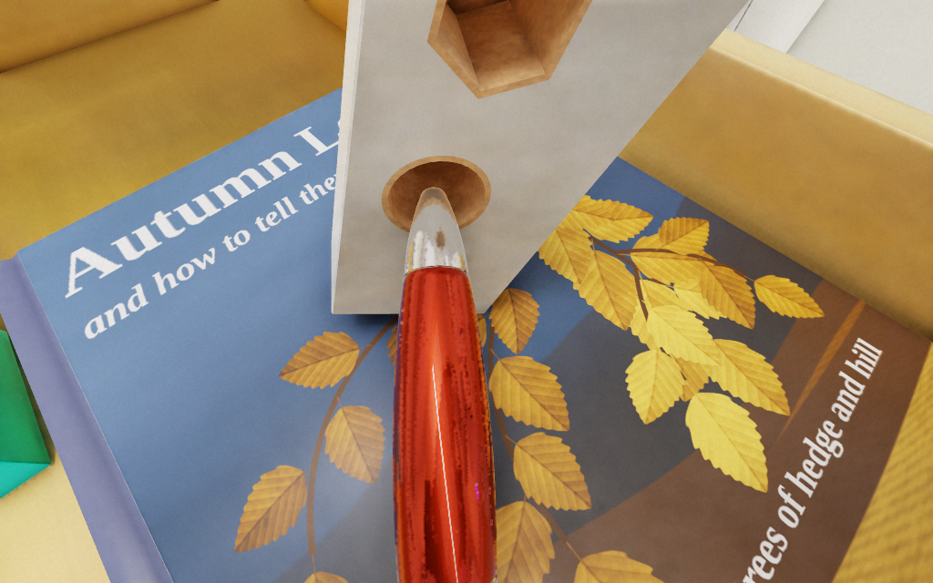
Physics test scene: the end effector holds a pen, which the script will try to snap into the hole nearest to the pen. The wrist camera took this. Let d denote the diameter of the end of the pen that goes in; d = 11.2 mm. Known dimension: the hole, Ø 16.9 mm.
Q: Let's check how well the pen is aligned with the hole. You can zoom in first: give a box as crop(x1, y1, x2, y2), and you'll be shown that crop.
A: crop(190, 20, 610, 440)
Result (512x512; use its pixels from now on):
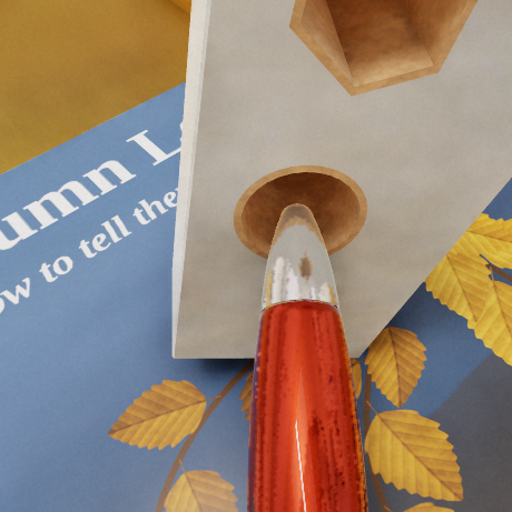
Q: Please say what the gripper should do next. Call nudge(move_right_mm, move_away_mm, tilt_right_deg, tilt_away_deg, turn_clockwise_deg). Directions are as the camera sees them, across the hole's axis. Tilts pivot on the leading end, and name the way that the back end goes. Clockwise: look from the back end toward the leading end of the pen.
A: nudge(0.4, 2.7, 7, -11, 0)
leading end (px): (296, 210)
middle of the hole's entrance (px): (301, 220)
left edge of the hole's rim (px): (242, 230)
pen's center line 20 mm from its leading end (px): (302, 352)
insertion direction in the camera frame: [-0.18, -0.86, 0.47]
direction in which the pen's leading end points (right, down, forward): [-0.06, -0.95, 0.30]
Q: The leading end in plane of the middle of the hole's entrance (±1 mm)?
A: yes
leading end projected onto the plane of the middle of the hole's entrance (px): (296, 207)
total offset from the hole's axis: 3 mm
